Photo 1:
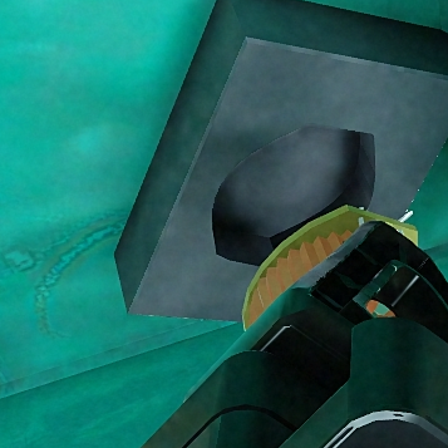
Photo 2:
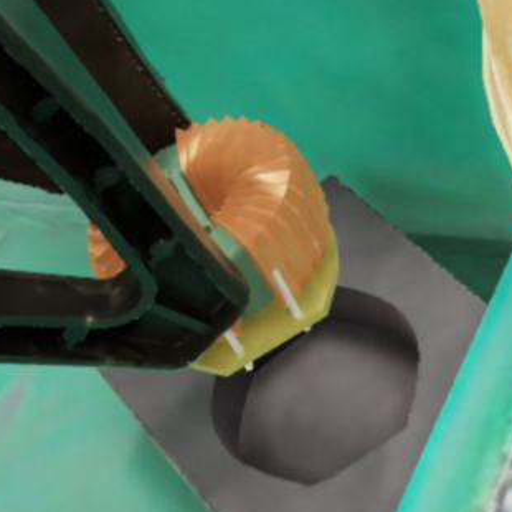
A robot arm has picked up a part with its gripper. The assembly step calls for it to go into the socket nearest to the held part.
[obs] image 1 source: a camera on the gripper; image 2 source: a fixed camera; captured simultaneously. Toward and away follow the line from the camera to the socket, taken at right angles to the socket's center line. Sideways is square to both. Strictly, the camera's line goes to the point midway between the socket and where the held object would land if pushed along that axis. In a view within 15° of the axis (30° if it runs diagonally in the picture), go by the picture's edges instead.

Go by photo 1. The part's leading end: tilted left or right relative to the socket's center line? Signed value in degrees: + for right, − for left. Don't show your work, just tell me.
0
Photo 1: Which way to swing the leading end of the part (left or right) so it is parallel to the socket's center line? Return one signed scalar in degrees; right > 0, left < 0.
0
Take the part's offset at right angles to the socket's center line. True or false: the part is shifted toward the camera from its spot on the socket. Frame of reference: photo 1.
True
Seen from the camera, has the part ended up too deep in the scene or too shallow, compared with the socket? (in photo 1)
Too shallow
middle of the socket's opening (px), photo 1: (294, 200)
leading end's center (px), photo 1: (329, 278)
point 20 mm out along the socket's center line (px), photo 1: (324, 275)
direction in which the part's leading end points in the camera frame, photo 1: [-0.29, -0.62, 0.73]
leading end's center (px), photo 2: (234, 271)
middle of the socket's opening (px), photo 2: (313, 378)
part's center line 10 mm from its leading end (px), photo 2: (203, 222)
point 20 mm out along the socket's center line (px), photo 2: (256, 289)
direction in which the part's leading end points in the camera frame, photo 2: [0.38, 0.64, 0.66]
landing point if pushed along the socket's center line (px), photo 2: (300, 375)
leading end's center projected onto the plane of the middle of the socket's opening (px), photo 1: (294, 192)
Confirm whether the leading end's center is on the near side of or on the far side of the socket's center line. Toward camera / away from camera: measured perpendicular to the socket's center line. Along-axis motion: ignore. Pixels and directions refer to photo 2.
far side
